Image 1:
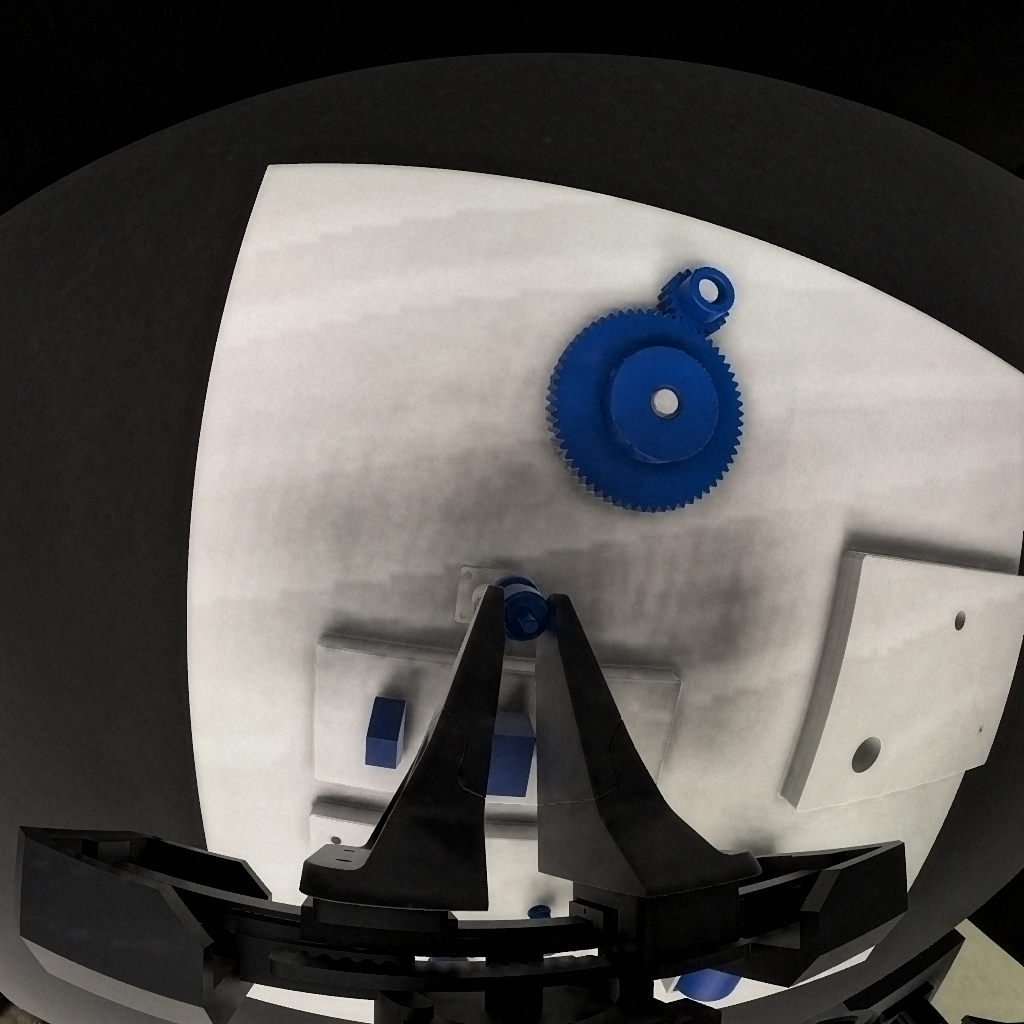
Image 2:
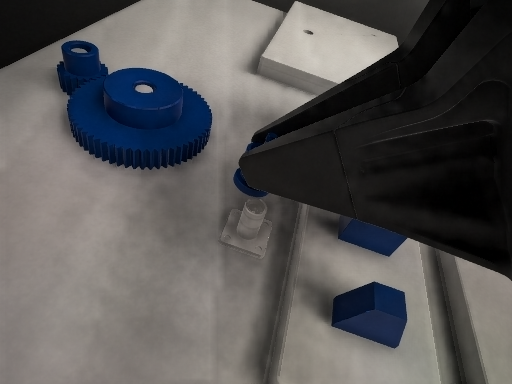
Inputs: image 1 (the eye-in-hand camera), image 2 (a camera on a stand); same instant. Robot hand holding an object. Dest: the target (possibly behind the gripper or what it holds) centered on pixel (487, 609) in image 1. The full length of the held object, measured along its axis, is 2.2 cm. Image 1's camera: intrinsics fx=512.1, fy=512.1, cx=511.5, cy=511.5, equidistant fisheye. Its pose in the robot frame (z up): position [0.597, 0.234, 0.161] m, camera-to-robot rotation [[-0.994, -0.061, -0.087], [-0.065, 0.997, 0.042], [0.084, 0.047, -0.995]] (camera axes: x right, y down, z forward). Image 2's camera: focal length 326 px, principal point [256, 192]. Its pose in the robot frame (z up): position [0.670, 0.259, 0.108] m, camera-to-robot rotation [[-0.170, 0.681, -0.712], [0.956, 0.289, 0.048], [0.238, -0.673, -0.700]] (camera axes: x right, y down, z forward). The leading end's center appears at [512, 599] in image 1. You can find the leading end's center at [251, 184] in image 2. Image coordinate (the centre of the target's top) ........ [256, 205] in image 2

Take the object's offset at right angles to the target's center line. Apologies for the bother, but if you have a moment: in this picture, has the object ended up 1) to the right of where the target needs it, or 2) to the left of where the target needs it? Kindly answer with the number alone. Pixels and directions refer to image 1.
1
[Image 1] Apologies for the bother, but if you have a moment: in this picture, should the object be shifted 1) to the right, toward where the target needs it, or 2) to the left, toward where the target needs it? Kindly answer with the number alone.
2
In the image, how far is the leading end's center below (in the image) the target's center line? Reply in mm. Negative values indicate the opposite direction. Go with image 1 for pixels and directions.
-3.4
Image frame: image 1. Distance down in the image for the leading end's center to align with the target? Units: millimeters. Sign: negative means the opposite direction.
3.4
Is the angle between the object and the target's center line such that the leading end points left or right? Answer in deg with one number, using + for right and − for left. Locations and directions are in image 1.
-6
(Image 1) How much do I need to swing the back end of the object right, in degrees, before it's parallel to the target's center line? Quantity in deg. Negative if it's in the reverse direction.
-6
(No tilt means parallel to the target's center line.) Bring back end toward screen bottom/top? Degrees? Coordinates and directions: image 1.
Toward screen top, 5°
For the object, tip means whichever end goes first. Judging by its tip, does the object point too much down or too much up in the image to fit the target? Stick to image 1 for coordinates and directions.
up
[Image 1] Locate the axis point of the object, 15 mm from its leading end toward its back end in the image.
[524, 617]
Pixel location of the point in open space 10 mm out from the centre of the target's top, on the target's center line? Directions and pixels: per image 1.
[489, 618]
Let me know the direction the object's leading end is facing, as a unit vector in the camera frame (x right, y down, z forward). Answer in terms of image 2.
[-0.33, 0.72, 0.61]
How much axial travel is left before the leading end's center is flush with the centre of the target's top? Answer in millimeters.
3.4 mm
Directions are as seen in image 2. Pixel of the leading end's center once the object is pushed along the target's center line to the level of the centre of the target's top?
[249, 190]
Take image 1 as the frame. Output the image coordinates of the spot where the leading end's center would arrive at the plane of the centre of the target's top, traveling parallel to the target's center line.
[511, 596]
